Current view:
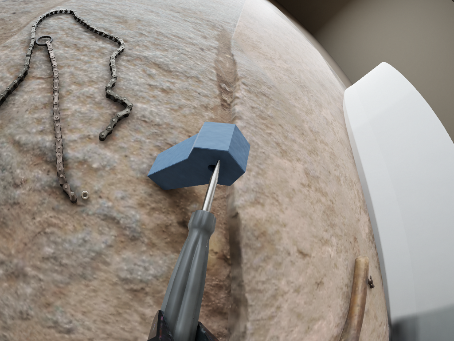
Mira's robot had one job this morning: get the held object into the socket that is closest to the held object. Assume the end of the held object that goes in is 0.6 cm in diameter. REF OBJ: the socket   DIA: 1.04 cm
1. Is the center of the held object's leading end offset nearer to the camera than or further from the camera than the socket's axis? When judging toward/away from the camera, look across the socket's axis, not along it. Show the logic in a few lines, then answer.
Leading end at (219, 161), socket at (213, 168)
Gap along the axis ≈ 1.4 mm
Pushed straight in, it lands at (219, 159)
Its miss has a component of 10.1 px nearer to the camera
Scale that way ≈ 0.72 px/mm
Offset = 10.1 / 0.72 = 14.0 mm
Answer: nearer

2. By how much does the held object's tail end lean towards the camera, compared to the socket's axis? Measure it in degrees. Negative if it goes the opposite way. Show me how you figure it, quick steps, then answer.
If it were straight, the held object would be seen about 51° from end-on
It's seen about 45° from end-on
Its tail end leans 51 - 45 = 6° nearer to the camera, so its leading end points further from the camera
Answer: 6

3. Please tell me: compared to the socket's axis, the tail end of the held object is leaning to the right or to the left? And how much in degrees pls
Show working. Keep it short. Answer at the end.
Leading end at (219, 161)
50 mm back along its center line: (205, 213)
If it were straight, that would be at (202, 216)
The difference has a component of 1.7 px to the right
At about 1.49 px/mm, that's 1.7 / 1.49 = 1.1 mm
Its tail end leans asin(1.1 / 50) = 1° that way, so its leading end points to the left
Answer: right, 1 deg
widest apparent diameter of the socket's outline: 12 px
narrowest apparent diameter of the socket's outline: 7 px
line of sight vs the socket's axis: 54 deg
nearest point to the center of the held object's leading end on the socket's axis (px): (213, 169)
